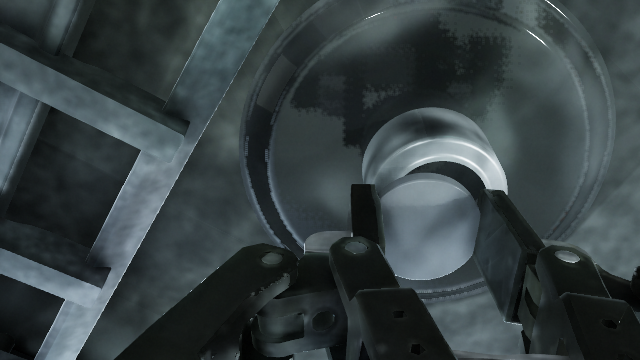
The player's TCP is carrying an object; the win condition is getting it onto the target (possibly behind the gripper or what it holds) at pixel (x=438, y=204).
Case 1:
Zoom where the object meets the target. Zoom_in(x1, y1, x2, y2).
zoom_in(290, 70, 560, 340)
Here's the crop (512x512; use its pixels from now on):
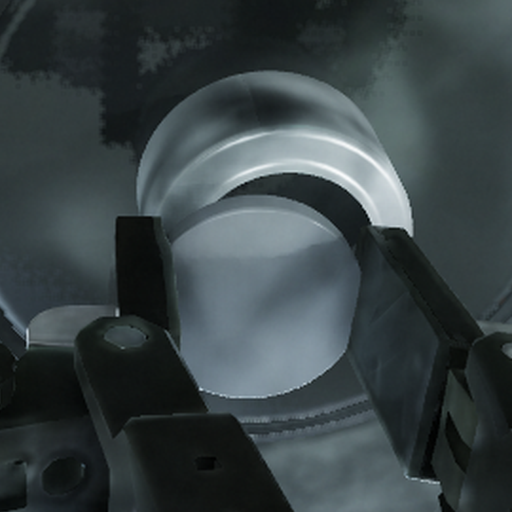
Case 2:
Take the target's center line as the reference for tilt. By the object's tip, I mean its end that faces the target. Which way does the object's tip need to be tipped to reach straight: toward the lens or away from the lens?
Toward the lens, by 3°.
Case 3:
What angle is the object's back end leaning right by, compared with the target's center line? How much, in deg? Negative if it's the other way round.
2
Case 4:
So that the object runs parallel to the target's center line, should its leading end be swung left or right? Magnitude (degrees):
Right, 2 deg
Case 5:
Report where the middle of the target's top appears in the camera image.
[281, 255]
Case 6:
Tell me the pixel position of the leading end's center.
[248, 290]
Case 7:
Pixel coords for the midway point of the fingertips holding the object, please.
[250, 277]
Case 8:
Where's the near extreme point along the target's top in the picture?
[258, 171]
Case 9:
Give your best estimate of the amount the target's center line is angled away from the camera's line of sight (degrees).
32 deg
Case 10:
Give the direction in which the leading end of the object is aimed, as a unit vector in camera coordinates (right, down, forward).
[0.02, -0.42, 0.91]
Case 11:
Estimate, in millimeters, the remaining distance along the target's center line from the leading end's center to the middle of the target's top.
7.7 mm
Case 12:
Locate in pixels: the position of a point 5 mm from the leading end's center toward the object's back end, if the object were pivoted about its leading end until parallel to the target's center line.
[252, 307]
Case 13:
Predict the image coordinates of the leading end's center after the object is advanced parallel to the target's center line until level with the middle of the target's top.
[242, 265]
